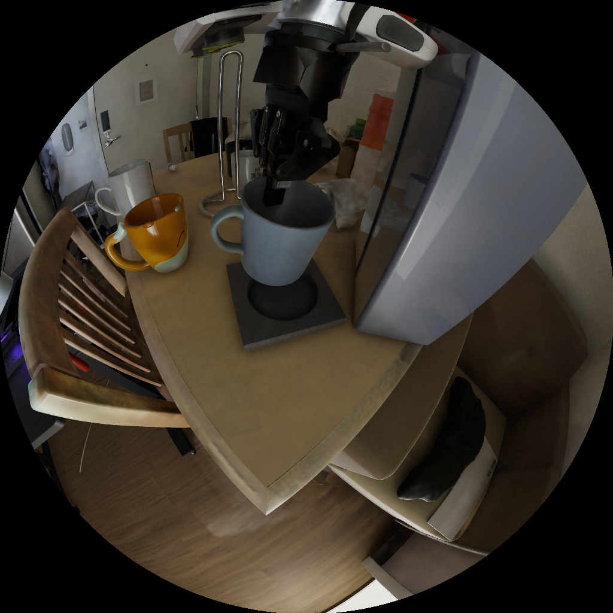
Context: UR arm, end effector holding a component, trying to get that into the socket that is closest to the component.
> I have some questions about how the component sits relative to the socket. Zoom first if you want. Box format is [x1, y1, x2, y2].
[220, 150, 410, 340]
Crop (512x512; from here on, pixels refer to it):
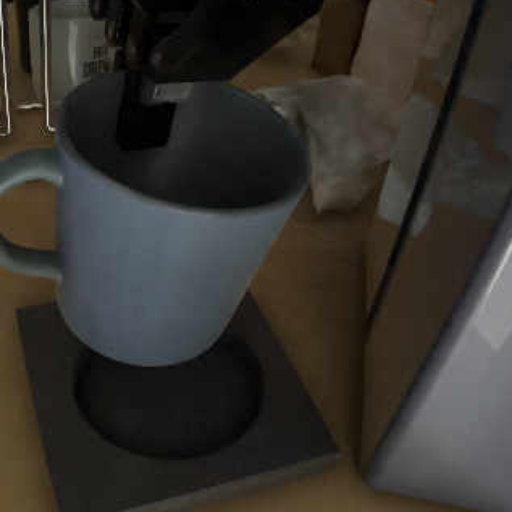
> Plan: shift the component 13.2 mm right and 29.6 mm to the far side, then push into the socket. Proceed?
Not yet. That move goes the wrong way. Tilt the component's top 8° left and 6° to the far side, pivoting on its bottom. Shift the component 13.2 mm right and 29.6 mm to the near side. Then guide it straight in.
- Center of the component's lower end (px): (143, 294)
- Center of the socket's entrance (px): (169, 376)
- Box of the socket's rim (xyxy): [72, 308, 264, 459]
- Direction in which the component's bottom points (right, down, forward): [-0.28, 0.47, 0.84]
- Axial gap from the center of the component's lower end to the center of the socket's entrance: 20.5 mm
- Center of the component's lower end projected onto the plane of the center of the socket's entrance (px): (142, 326)
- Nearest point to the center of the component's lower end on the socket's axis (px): (171, 344)
